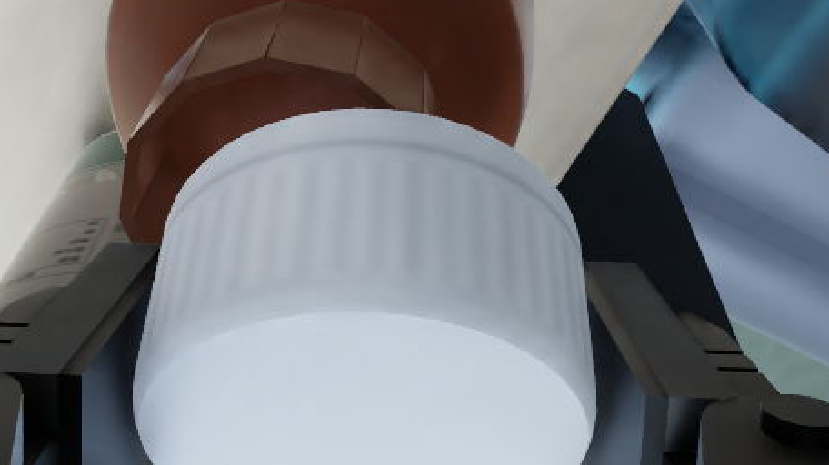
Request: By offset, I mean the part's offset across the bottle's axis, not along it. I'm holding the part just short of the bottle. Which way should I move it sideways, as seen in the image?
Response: Left.
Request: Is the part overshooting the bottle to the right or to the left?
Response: right
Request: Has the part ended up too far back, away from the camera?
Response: No
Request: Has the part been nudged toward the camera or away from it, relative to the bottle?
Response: Toward it
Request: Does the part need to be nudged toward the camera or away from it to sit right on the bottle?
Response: Away from it
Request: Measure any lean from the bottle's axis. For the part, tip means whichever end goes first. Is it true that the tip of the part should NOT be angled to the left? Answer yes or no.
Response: yes
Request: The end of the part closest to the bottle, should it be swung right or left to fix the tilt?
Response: It should be swung right.
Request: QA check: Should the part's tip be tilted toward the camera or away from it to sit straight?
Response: The tip should be tilted 20° away from the camera.
